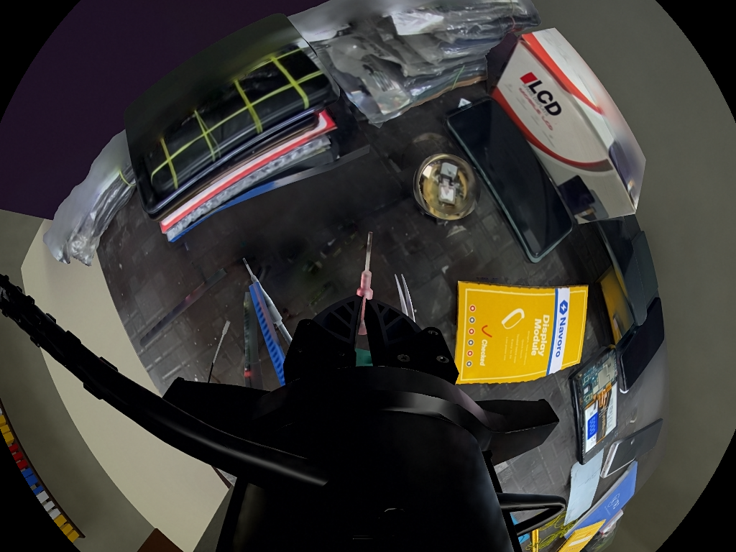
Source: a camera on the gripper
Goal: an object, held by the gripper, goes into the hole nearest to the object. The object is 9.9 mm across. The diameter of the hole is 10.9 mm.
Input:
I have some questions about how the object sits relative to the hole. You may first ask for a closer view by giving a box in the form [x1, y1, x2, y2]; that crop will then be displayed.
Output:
[290, 260, 420, 390]
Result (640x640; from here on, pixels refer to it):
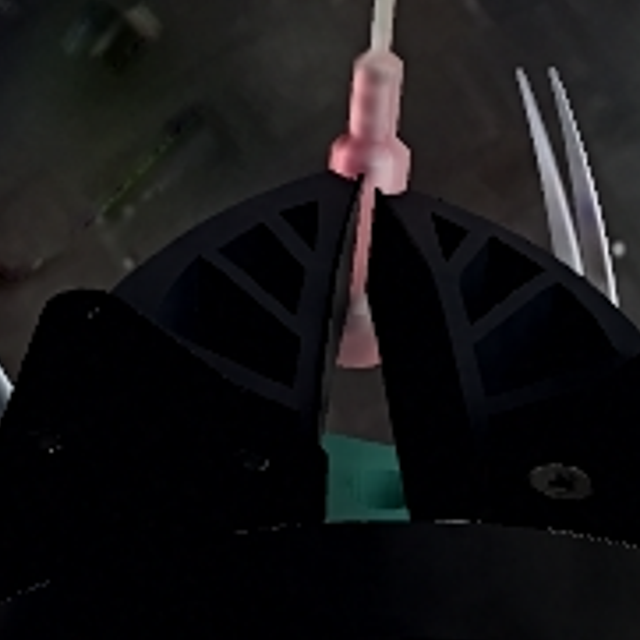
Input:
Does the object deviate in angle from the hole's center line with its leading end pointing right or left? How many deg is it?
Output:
1 deg left
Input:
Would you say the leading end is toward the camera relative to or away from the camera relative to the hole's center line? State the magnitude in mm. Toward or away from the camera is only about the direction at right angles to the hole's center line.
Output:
3.7 mm toward
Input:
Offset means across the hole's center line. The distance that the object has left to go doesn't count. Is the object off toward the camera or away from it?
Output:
toward
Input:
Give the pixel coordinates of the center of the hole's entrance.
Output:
(383, 488)
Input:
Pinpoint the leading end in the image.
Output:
(352, 349)
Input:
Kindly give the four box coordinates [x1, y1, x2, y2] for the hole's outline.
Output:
[345, 468, 420, 510]
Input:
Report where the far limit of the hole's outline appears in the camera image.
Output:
(384, 468)
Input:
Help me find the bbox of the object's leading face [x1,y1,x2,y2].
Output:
[315, 332, 388, 367]
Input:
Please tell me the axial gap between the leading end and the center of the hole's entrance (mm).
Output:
24.7
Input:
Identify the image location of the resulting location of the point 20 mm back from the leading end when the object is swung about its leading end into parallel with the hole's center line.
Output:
(361, 212)
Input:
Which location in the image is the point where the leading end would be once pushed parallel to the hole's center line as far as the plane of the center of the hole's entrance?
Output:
(342, 500)
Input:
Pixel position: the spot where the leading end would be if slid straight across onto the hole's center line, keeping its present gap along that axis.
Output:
(395, 339)
